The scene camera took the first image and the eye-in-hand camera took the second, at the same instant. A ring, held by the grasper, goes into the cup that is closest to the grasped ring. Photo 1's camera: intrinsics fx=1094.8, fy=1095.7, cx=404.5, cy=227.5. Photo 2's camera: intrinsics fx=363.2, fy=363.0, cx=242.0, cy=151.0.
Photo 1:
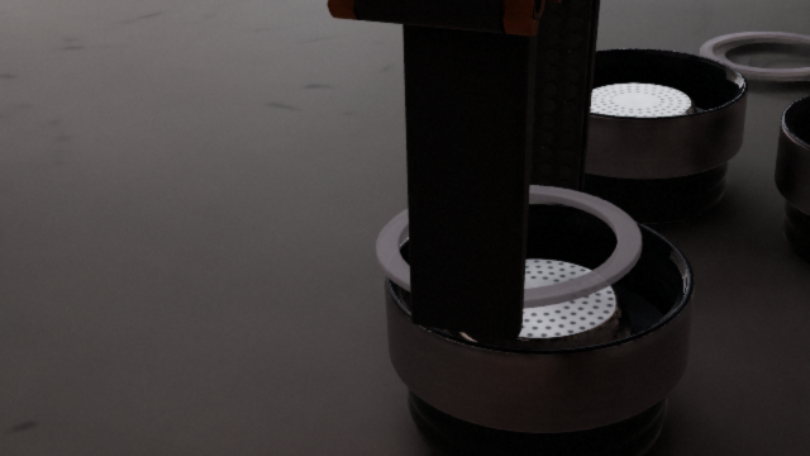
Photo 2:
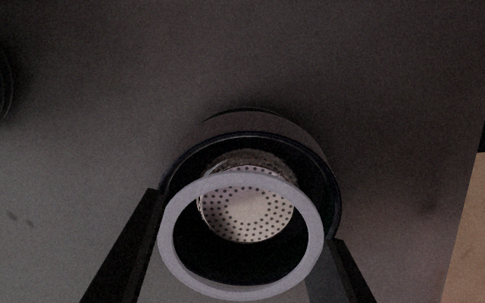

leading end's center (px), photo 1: (507, 244)
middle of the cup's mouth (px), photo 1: (537, 268)
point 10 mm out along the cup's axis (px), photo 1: (537, 228)
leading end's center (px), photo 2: (240, 240)
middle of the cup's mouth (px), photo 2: (248, 217)
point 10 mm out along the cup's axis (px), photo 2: (249, 235)
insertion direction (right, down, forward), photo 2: [-0.02, -0.44, 0.90]
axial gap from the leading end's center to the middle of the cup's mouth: 5 mm
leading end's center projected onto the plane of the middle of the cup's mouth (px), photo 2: (240, 231)
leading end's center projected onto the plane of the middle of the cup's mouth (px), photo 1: (507, 264)
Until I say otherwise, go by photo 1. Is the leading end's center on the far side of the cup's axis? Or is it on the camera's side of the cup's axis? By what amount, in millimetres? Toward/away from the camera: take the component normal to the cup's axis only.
far side, 2 mm
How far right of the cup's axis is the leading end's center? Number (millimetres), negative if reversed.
-7
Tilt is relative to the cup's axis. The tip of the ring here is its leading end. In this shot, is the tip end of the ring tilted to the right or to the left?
It's tilted to the right.
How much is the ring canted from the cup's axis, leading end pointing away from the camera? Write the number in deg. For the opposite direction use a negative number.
-1
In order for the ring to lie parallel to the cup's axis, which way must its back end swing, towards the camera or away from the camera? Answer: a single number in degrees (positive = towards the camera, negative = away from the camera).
1
